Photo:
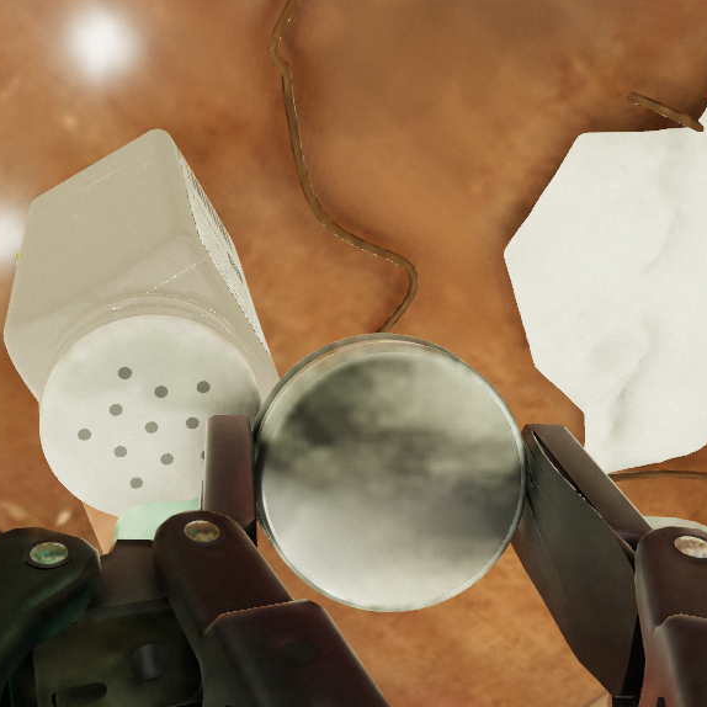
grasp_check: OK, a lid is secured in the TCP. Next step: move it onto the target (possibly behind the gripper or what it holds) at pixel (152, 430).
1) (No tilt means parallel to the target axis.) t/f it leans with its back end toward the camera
true

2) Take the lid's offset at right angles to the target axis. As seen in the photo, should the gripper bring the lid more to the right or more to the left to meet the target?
It should bring it more to the left.

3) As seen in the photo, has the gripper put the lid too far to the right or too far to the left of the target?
It has put it too far to the right.

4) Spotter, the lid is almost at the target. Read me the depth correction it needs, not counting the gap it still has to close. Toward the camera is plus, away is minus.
+13.2 mm
